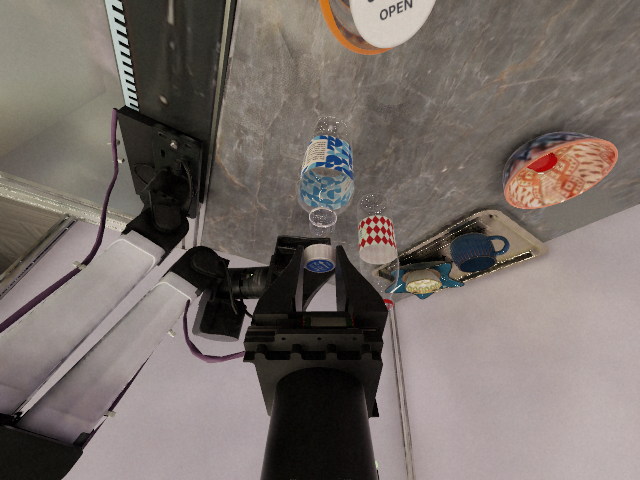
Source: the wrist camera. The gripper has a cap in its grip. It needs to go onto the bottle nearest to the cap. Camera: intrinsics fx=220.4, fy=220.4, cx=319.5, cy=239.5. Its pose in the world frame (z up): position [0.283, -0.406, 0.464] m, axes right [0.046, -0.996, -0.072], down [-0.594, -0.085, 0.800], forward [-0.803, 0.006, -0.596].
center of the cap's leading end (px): (319, 252)
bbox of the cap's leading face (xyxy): [304, 243, 335, 259]
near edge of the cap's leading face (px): (320, 243)
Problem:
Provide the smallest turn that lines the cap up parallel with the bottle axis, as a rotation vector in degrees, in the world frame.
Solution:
[-4, 3, 0]
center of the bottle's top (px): (321, 229)
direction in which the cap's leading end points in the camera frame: [0.00, -0.83, 0.55]
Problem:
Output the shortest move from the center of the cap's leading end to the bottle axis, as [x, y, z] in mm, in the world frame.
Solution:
[-0.1, 0.1, 0.0]
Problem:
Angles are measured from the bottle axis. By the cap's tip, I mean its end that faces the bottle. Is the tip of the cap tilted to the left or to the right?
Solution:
The tip is tilted to the left.
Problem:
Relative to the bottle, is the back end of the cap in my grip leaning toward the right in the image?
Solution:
Yes
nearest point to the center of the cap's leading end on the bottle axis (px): (319, 252)
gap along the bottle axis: 28.3 mm
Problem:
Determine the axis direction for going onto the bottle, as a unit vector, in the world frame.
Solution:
[0.00, 0.00, -1.00]
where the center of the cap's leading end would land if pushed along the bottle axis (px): (321, 229)
